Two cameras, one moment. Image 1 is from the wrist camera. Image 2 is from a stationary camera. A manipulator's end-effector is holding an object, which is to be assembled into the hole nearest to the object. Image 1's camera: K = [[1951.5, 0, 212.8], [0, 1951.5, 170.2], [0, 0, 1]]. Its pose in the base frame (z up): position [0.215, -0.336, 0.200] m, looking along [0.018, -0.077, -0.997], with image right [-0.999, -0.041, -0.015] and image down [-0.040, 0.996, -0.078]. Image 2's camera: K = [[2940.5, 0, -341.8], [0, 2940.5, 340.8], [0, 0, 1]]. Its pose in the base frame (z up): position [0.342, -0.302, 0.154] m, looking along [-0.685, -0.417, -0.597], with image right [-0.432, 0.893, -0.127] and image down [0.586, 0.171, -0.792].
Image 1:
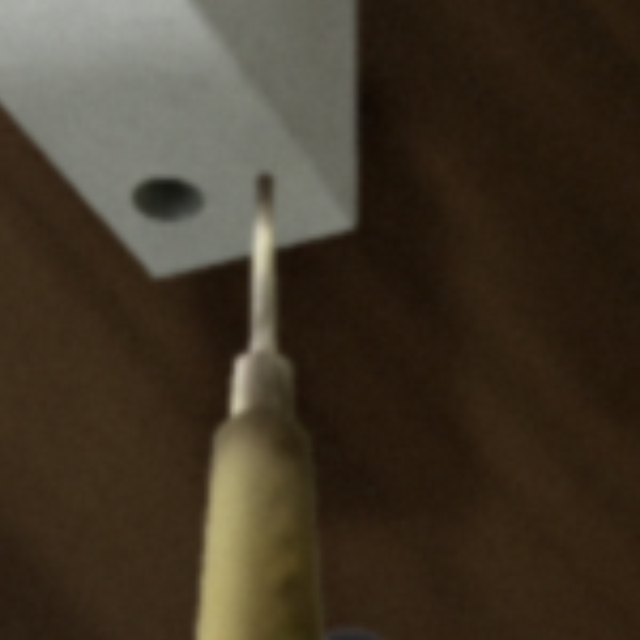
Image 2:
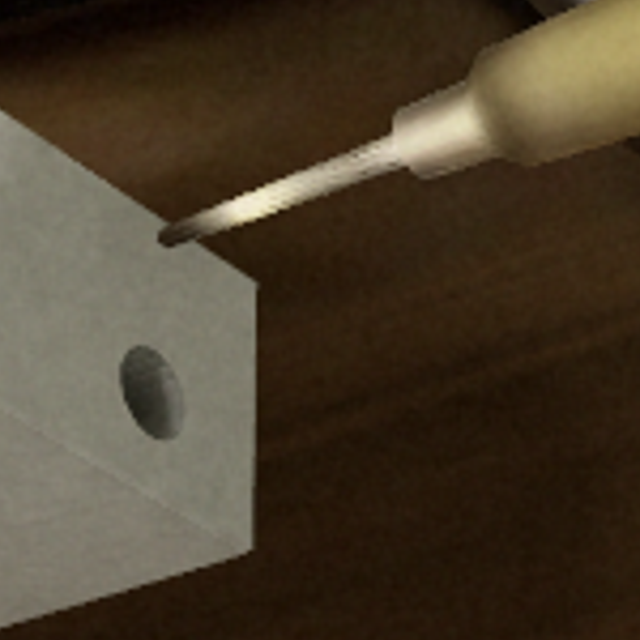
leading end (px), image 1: x=265, y=172
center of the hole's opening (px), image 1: x=168, y=200
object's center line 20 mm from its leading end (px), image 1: x=263, y=409
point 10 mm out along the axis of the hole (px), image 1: x=160, y=309
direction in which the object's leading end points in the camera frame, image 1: [0.02, -0.81, 0.59]
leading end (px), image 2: x=156, y=242
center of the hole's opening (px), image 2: x=153, y=393
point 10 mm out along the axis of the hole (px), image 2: x=302, y=340
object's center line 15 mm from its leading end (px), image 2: x=387, y=154
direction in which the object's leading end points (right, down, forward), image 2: [-0.70, 0.29, 0.65]
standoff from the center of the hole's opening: 0.9 mm
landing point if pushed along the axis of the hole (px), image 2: x=143, y=247
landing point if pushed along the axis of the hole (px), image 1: x=265, y=162

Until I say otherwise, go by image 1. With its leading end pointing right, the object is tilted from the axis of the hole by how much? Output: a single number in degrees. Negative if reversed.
-1

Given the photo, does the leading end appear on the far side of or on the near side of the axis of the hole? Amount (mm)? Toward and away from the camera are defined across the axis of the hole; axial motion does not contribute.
5.3 mm to the near side

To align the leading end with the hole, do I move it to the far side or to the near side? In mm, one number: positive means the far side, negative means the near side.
5.3

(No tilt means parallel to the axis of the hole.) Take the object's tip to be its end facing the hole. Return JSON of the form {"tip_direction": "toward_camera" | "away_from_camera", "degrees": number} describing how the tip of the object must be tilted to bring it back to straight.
{"tip_direction": "away_from_camera", "degrees": 2}
